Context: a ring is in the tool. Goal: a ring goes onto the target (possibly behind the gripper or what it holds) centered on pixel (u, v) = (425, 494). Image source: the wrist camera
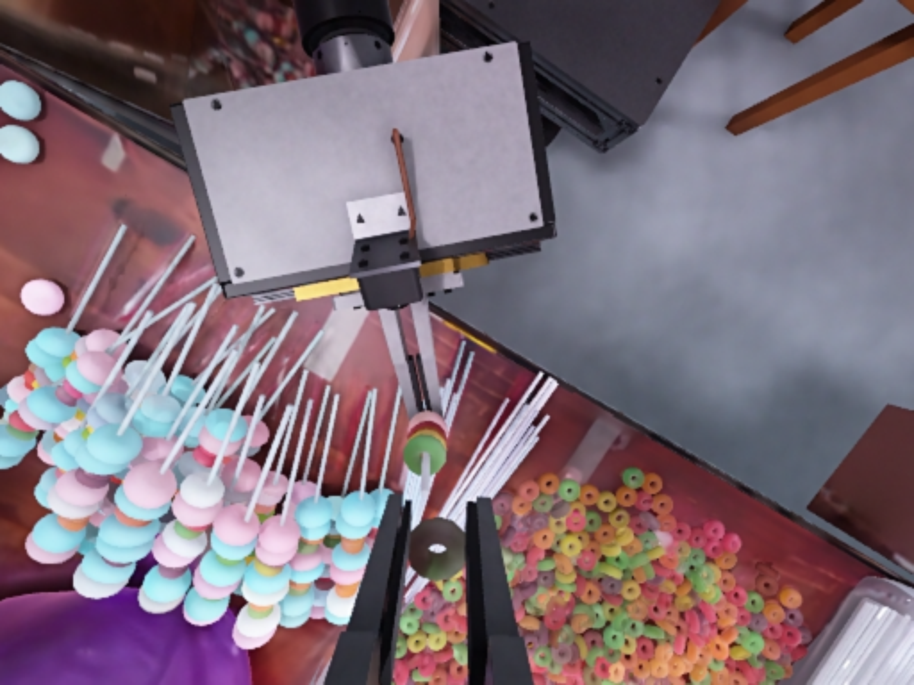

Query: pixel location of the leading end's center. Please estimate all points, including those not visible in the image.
(438, 540)

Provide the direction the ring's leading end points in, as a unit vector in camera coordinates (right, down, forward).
[-0.01, -0.18, 0.98]

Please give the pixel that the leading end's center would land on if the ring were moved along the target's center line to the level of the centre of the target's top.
(436, 501)

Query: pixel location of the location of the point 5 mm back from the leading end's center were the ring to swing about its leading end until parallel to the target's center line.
(438, 550)

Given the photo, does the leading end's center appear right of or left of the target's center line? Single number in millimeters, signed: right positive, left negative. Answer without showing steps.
3.9

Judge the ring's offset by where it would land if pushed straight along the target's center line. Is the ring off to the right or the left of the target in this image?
The right

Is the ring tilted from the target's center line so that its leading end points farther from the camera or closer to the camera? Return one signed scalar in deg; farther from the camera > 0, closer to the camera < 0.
-1

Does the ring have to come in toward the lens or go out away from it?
in

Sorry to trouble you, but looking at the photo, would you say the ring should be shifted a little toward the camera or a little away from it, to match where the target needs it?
toward

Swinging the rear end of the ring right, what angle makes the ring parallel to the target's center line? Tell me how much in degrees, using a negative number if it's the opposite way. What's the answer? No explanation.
3
